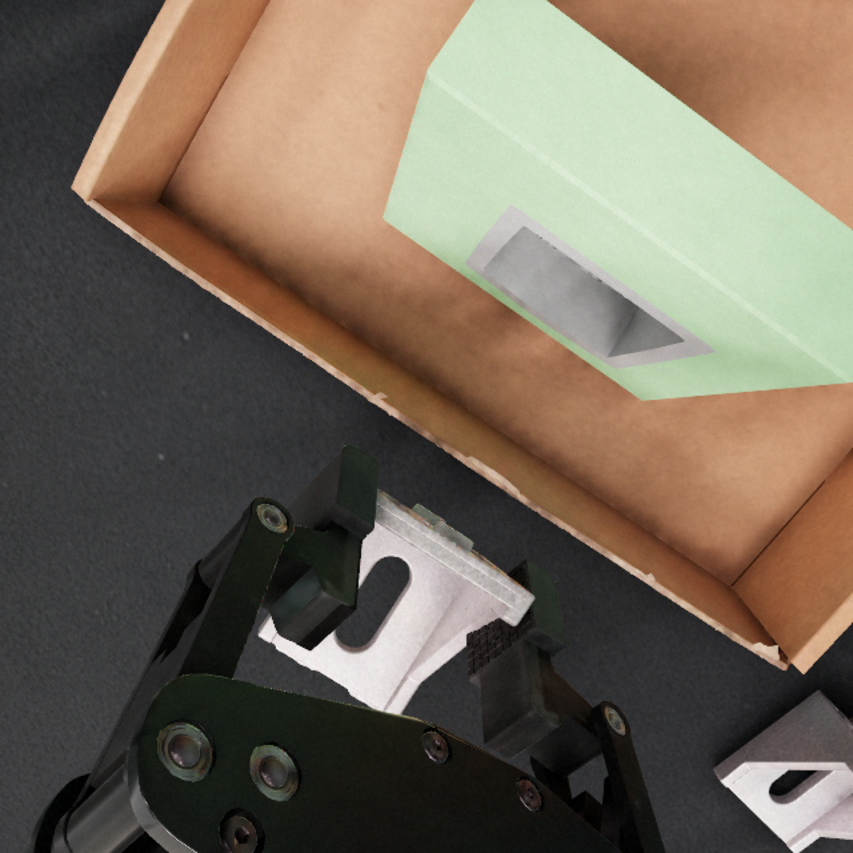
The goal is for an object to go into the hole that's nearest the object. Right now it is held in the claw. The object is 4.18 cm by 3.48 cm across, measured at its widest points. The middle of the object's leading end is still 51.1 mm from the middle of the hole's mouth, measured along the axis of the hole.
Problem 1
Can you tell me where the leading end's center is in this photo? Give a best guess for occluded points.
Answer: (443, 520)
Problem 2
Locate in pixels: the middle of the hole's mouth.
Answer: (570, 301)
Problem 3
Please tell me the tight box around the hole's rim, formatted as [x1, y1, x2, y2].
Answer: [478, 224, 687, 360]
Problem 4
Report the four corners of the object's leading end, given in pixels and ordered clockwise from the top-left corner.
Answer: (416, 502), (445, 521), (476, 543), (440, 520)
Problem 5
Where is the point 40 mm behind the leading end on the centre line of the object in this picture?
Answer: (331, 693)
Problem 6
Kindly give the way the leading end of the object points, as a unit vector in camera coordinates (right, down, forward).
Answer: [0.54, -0.84, 0.07]
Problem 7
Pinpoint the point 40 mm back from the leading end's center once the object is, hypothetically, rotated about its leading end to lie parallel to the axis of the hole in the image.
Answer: (330, 693)
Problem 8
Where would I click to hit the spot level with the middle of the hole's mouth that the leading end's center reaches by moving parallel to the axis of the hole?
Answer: (581, 309)
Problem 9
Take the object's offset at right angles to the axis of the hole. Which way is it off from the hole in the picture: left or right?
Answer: Right
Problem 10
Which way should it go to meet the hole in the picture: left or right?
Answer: Left
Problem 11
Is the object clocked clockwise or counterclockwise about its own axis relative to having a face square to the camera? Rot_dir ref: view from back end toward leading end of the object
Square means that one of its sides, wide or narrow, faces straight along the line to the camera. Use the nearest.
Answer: Clockwise
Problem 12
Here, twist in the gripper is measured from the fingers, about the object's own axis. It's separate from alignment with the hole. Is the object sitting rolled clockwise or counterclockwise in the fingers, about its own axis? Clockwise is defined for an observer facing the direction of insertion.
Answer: Counterclockwise
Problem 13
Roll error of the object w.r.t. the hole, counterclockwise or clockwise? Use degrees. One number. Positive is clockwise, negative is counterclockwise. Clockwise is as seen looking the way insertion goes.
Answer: 1
